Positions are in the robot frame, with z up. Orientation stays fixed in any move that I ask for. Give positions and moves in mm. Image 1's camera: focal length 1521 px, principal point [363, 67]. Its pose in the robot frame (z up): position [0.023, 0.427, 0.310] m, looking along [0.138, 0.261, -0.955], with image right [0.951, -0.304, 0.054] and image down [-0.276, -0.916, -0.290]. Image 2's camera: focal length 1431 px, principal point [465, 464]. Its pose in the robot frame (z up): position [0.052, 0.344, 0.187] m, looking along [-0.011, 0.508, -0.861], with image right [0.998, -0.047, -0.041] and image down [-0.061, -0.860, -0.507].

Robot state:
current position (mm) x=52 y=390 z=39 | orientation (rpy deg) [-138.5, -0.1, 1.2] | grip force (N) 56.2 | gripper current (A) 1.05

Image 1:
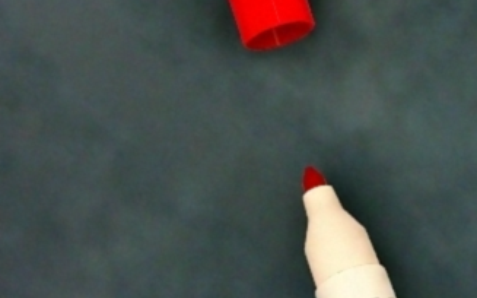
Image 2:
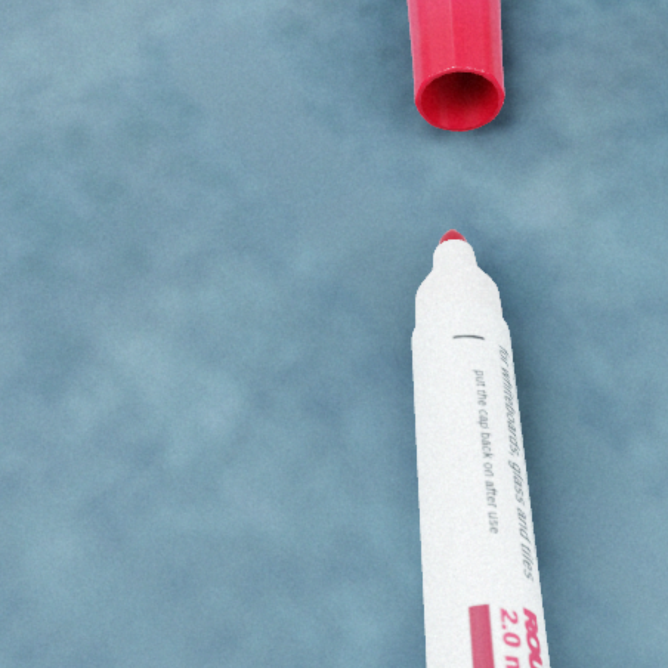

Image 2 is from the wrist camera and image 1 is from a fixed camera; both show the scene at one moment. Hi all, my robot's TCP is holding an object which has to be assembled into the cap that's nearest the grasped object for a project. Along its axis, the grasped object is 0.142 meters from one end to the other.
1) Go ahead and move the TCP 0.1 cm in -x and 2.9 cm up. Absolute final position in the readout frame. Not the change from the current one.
x=51 y=390 z=68
